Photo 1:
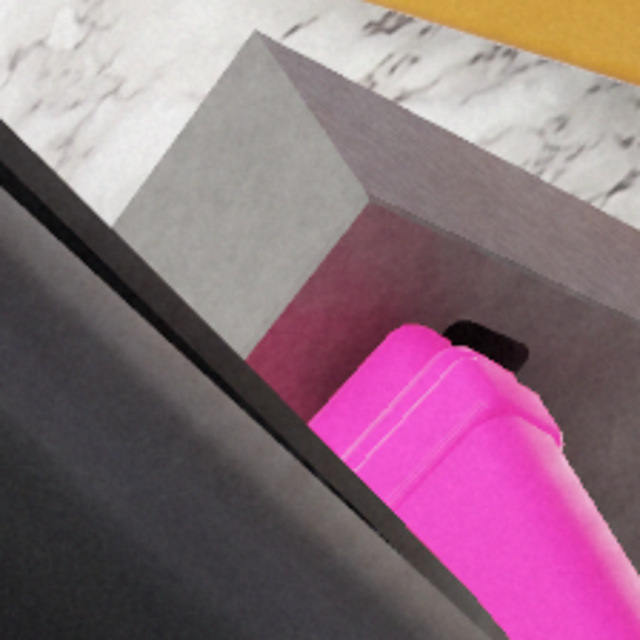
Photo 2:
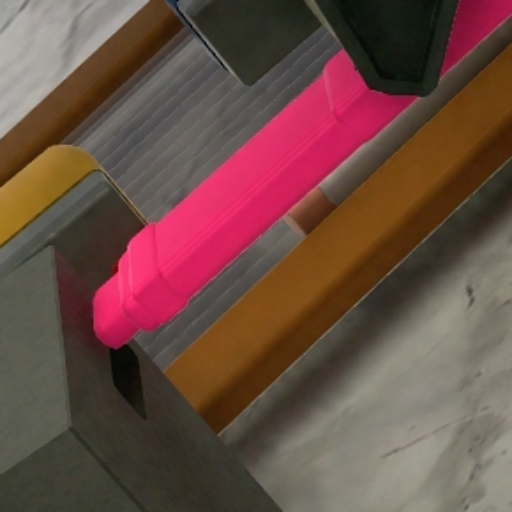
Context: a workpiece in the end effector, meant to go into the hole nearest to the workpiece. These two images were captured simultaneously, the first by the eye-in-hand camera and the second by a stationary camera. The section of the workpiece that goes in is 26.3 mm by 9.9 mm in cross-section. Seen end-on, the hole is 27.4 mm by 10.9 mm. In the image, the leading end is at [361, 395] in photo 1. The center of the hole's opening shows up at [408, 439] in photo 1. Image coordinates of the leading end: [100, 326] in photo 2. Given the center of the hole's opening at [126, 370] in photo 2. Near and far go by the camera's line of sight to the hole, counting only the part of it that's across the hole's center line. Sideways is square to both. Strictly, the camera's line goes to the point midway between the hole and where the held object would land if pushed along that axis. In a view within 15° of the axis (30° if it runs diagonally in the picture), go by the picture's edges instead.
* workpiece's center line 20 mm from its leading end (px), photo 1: [432, 537]
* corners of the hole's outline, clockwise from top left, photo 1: [457, 315], [536, 349], [362, 552], [281, 527]
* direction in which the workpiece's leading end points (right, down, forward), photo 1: [-0.26, -0.56, 0.79]
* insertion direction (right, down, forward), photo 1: [-0.35, -0.61, 0.71]
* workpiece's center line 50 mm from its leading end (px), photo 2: [286, 159]
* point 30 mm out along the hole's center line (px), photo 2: [249, 286]
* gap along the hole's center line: 1.1 mm
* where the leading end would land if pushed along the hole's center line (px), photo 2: [96, 329]
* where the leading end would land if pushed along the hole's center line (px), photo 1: [356, 387]

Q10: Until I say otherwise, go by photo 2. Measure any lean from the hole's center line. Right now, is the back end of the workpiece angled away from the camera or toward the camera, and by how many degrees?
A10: Toward the camera, 2 degrees

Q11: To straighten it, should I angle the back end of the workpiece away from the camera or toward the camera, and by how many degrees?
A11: Away from the camera, 2 degrees

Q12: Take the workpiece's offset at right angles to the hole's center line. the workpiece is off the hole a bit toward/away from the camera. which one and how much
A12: toward, 1.2 mm

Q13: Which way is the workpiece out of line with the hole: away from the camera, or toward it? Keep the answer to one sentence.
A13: It is out of line toward the camera.

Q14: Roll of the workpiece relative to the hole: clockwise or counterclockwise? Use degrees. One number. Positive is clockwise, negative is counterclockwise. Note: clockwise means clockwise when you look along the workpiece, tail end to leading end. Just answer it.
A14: 4

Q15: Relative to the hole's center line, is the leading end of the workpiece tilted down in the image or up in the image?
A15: down

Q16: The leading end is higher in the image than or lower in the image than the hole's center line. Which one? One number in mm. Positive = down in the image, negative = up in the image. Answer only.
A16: -9.9
